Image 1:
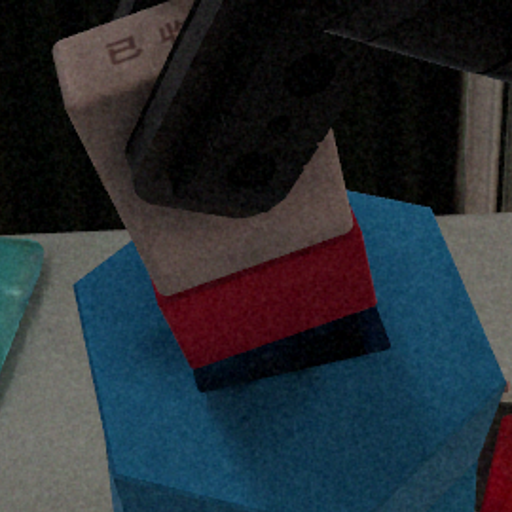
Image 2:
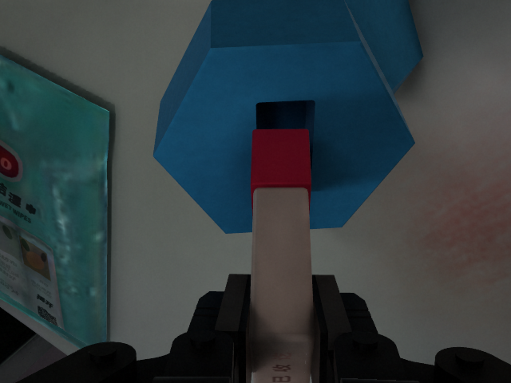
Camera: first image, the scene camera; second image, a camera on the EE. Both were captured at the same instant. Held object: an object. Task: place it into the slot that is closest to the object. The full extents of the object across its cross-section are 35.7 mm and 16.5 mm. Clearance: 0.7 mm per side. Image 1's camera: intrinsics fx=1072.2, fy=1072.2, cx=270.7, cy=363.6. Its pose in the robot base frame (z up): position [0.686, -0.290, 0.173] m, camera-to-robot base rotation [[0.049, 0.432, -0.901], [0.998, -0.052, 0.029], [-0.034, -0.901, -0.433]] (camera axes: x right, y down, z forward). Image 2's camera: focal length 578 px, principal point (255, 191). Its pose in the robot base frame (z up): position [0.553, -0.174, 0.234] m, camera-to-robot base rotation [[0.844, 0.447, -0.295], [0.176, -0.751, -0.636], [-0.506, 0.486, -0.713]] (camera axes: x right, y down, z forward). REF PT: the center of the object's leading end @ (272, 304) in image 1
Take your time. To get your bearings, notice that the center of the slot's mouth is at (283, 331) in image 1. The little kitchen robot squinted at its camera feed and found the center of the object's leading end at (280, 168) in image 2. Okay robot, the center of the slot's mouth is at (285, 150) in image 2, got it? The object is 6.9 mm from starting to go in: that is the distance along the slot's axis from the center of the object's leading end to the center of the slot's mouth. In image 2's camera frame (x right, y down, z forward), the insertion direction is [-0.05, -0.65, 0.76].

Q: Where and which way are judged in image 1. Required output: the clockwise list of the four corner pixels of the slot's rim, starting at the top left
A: (177, 313), (363, 272), (392, 348), (198, 393)
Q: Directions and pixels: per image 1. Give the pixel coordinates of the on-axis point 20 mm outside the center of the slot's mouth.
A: (284, 269)
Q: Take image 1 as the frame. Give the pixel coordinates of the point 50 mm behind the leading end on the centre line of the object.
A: (202, 110)
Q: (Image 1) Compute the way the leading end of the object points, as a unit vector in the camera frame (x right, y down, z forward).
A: [0.21, 0.52, 0.83]
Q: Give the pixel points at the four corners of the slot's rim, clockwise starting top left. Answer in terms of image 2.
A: (255, 102), (315, 99), (310, 192), (258, 195)
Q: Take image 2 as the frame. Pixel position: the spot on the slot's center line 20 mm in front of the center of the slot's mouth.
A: (291, 191)
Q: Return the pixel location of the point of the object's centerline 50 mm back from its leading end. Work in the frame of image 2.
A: (281, 313)
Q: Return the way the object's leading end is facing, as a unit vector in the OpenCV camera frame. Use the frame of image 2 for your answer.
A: [0.02, -0.79, 0.62]
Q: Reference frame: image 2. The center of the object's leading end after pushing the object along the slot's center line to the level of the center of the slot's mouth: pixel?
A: (278, 154)
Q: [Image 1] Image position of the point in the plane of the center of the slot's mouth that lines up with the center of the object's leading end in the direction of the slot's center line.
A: (272, 324)
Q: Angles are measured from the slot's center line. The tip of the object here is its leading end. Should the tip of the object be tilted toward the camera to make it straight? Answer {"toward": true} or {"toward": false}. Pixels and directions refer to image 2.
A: {"toward": false}
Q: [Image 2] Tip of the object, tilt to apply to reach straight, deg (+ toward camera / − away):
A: -10°
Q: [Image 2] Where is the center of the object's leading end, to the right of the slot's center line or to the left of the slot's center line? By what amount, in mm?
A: left, 2 mm
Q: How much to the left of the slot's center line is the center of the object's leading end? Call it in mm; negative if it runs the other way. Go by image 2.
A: 2
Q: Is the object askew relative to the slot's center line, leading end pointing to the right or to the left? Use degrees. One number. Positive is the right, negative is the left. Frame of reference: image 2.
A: 6
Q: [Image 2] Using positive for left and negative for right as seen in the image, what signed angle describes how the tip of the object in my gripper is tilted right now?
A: -6°
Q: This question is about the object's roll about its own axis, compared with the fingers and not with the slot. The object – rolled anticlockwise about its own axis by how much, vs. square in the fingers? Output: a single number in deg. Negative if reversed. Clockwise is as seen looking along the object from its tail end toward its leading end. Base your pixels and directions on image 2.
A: 1
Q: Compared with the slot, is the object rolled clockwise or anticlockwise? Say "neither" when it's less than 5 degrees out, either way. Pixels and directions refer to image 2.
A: neither
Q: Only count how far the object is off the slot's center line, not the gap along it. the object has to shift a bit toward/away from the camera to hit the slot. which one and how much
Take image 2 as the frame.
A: toward, 1 mm
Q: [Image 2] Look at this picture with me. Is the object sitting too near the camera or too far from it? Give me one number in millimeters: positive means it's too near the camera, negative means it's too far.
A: -1 mm
